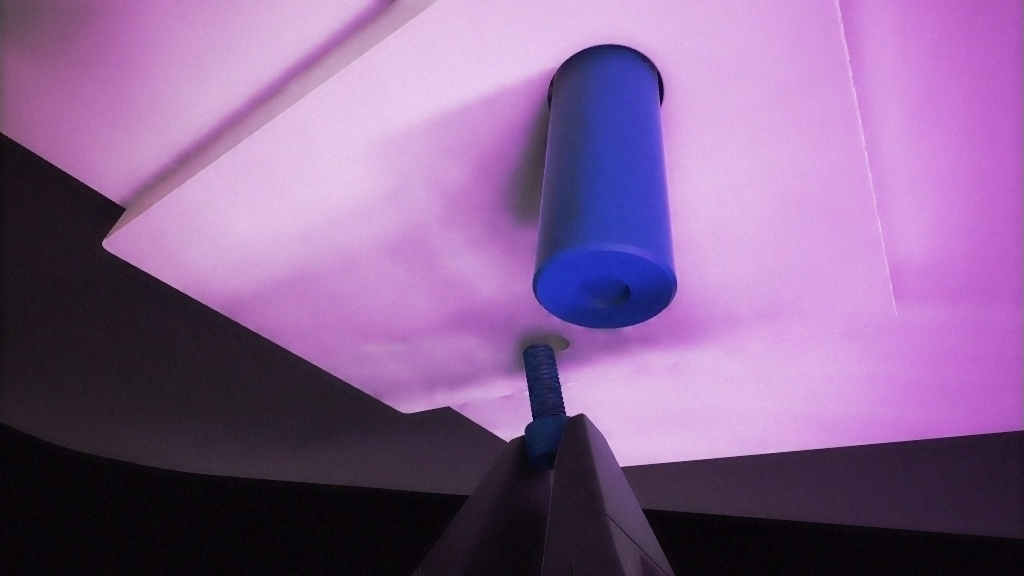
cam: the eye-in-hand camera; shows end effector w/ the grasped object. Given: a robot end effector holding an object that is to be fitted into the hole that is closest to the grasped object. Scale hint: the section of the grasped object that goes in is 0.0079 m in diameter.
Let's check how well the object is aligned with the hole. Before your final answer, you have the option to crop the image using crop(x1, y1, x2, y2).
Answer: crop(420, 260, 640, 480)
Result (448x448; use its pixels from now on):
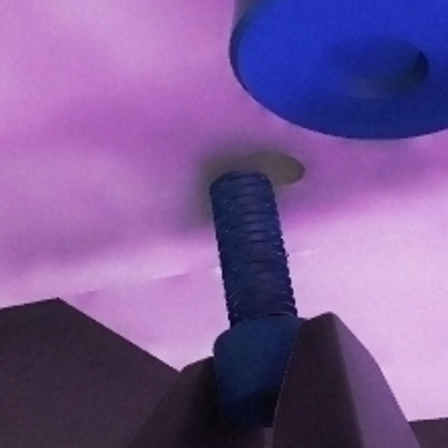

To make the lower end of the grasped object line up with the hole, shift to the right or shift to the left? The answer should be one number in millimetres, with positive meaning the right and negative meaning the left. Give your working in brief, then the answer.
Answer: Leading end at [240, 186], hole at [269, 170]
Gap along the axis ≈ 5.1 mm
Pushed straight in, it lands at [244, 151]
Its miss has a component of 26.9 px to the left
Scale that way ≈ 7.85 px/mm
Offset = 26.9 / 7.85 = 3.4 mm
Answer: 3.4

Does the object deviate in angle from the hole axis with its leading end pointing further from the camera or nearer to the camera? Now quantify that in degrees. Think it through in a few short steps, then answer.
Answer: If it were straight, the object would be seen about 61° from end-on
It's seen about 59° from end-on
Its rear end leans 61 - 59 = 2° nearer to the camera, so its leading end points further from the camera
Answer: further, 2 degrees

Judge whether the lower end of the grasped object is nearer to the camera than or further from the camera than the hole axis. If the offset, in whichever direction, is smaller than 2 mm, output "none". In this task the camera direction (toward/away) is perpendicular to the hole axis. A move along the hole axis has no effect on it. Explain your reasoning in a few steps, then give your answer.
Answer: Leading end at [240, 186], hole at [269, 170]
Gap along the axis ≈ 5.1 mm
Pushed straight in, it lands at [244, 151]
Its miss has a component of 17.0 px nearer to the camera
Scale that way ≈ 3.99 px/mm
Offset = 17.0 / 3.99 = 4.3 mm
Answer: nearer

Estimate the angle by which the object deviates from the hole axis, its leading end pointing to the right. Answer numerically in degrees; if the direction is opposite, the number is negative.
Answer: -13

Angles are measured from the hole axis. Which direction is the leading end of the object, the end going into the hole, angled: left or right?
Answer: left

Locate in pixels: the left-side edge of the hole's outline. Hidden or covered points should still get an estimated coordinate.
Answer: [235, 167]

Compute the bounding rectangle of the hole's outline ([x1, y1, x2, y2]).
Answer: [235, 152, 303, 187]

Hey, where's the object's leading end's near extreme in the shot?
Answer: [241, 169]

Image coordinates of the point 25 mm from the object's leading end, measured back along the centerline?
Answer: [274, 382]

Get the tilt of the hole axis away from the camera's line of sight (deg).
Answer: 60 degrees

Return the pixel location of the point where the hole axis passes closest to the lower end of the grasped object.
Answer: [266, 205]

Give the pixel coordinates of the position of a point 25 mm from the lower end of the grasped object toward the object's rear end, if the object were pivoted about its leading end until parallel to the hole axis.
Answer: [222, 386]

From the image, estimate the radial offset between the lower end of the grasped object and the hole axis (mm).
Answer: 5.5 mm

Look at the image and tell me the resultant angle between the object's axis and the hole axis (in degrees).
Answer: 13 degrees
